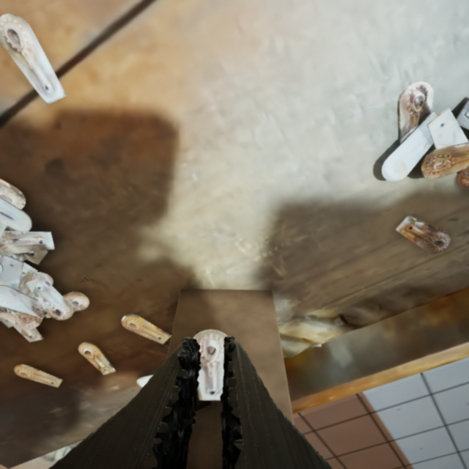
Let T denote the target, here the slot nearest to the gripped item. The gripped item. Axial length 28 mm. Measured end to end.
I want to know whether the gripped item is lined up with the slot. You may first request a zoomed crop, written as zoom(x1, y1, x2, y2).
zoom(120, 319, 270, 469)
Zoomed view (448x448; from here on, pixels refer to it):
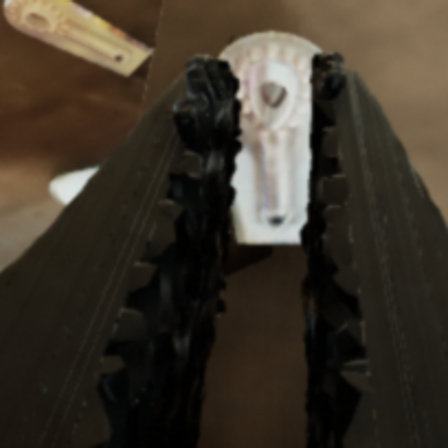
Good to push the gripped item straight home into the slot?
No. Swing the gripped item's rear end 6 degrees to the near side, pivoting on its leading end. Move the gripped item 8 mm left and 5 mm to the far side. Then slide it straight in.
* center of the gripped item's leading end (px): x=276, y=240
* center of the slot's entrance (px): x=209, y=259
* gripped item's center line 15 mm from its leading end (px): x=274, y=137
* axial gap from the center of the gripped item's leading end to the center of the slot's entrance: 10 mm
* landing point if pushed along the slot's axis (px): x=277, y=295
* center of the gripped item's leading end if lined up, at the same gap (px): x=205, y=204
